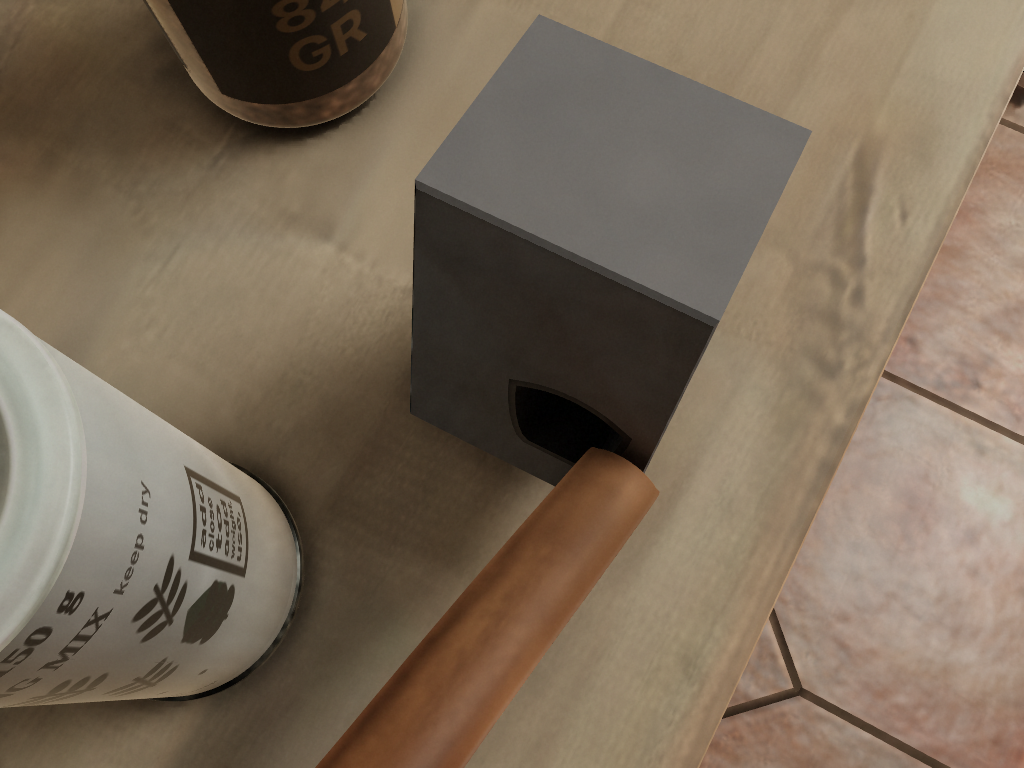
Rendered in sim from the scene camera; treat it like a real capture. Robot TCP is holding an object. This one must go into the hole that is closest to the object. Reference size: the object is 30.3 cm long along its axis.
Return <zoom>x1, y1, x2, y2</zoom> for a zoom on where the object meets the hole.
<zoom>360, 278, 850, 768</zoom>
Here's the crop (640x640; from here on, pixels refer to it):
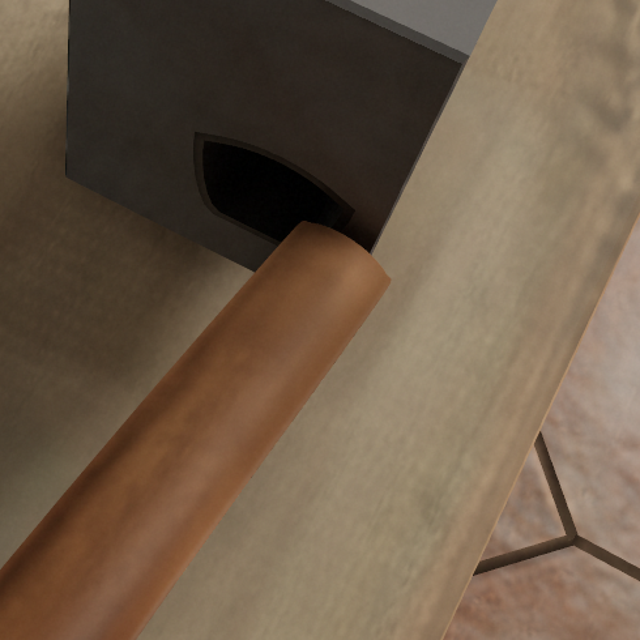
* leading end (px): (339, 267)
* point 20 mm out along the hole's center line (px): (189, 336)
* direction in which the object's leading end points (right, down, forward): [0.57, -0.59, 0.58]
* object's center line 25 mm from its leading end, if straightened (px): (247, 451)
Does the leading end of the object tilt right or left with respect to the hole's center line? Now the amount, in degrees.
right, 9.9°
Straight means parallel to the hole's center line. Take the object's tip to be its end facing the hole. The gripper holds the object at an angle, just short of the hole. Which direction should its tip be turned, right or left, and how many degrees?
Left, 9.9 degrees
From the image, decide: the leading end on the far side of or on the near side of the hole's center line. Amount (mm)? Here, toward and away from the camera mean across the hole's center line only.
far side, 1.6 mm
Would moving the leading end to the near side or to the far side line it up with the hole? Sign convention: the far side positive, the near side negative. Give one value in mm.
-1.6
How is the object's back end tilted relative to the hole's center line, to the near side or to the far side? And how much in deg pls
near side, 8.4°
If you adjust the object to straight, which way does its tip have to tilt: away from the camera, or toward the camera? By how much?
Toward the camera, 8.4 degrees
